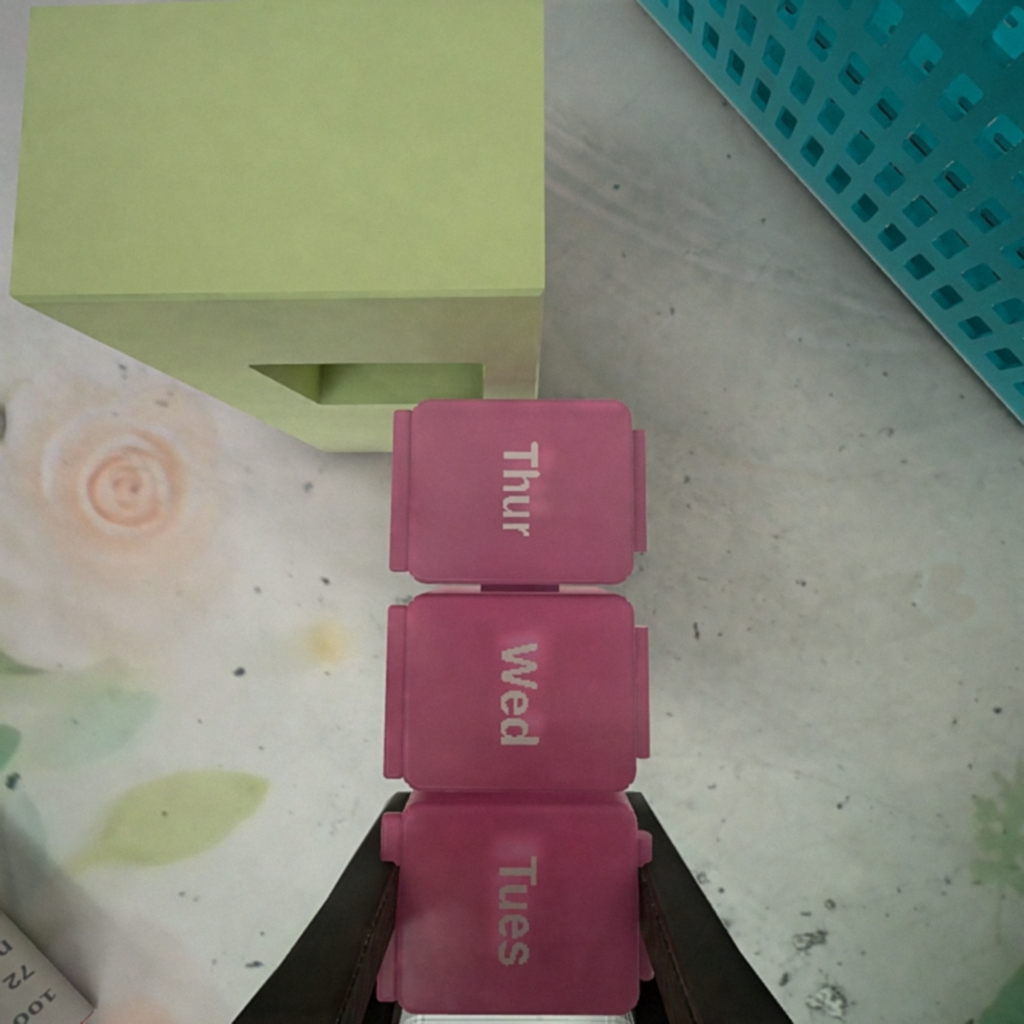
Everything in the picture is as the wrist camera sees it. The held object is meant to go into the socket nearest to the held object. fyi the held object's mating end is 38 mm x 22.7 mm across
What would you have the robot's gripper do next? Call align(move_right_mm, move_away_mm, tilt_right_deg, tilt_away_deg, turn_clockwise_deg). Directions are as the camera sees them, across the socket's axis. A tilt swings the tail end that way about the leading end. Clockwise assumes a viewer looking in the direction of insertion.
align(-24.0, 9.8, 0, 1, -1)
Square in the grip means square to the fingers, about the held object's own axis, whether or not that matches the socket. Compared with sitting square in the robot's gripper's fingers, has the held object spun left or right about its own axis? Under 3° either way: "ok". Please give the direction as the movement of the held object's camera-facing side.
ok
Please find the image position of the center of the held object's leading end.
(520, 417)
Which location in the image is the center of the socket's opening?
(384, 386)
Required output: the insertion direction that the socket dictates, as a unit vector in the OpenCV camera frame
[0.00, -1.00, 0.07]
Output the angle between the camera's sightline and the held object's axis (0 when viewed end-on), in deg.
74.4°
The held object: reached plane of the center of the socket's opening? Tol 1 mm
no
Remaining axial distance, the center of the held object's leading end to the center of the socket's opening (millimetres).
7.7 mm
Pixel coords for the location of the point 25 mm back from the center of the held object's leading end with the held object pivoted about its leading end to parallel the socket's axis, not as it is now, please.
(520, 565)
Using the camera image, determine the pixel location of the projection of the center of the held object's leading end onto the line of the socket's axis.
(383, 427)
